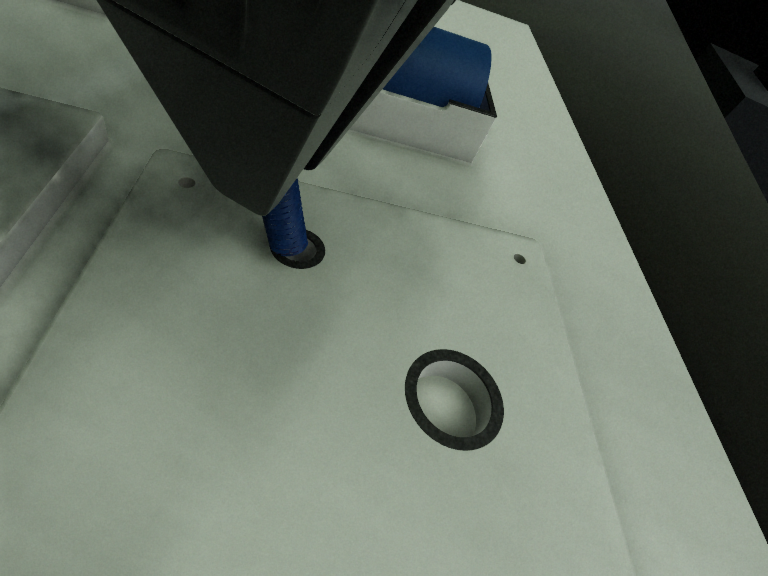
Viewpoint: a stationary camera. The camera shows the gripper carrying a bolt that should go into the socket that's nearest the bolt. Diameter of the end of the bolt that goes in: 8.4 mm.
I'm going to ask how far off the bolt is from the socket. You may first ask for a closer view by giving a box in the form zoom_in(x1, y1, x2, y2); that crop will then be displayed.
zoom_in(230, 170, 390, 330)
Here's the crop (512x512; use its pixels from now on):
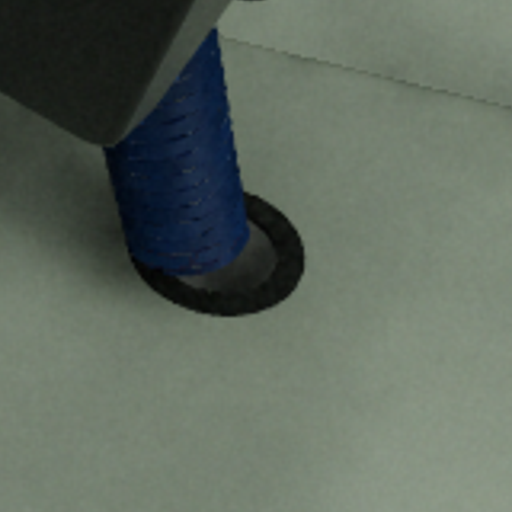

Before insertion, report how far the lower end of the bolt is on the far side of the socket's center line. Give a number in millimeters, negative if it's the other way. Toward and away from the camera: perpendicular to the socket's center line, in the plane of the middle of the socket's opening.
-5

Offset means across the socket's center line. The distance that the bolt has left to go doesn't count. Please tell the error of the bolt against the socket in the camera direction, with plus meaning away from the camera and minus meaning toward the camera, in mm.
-5 mm

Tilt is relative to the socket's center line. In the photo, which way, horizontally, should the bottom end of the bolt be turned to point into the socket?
Left

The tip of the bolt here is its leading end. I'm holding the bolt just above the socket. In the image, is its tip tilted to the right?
Yes

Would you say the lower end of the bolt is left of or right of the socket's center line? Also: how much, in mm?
Left, 2 mm

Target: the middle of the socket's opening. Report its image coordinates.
(218, 247)

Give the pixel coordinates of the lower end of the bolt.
(188, 237)

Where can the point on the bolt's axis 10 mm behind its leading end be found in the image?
(163, 120)

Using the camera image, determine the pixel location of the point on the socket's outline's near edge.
(210, 292)

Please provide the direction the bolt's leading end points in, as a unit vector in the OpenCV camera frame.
[-0.01, 0.65, 0.76]

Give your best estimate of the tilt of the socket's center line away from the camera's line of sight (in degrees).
43°

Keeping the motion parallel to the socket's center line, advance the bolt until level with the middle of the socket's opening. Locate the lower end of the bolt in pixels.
(178, 294)

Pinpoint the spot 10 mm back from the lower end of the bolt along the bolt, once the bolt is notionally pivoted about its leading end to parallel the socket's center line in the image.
(207, 130)
